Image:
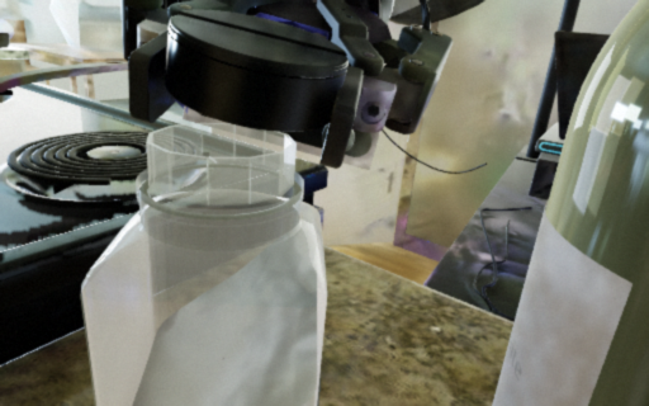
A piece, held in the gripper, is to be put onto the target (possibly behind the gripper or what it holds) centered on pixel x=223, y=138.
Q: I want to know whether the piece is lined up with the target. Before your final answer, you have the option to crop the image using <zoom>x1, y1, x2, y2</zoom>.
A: <zoom>100, 0, 410, 310</zoom>
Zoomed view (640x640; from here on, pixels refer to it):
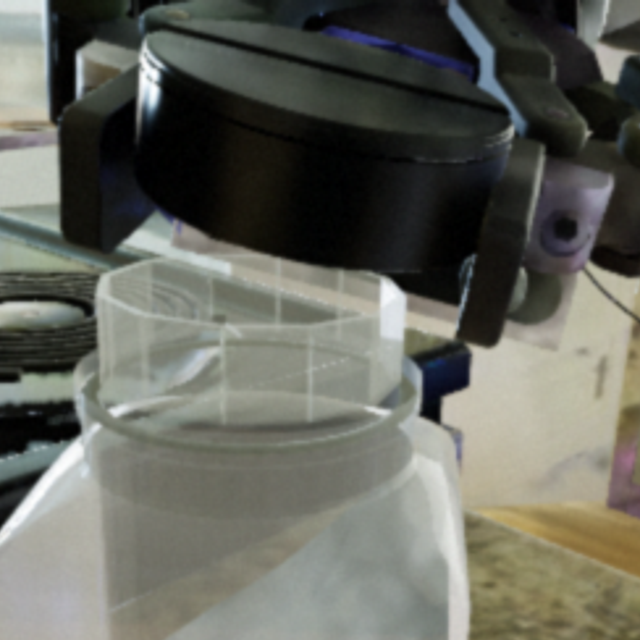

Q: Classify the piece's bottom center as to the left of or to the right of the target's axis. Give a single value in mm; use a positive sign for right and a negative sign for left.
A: 10

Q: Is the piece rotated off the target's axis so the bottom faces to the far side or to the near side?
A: far side
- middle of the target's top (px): (254, 286)
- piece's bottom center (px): (316, 197)
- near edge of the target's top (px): (248, 329)
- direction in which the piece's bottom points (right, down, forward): [-0.24, 0.83, 0.50]
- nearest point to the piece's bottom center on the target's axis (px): (254, 194)
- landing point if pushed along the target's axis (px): (314, 288)
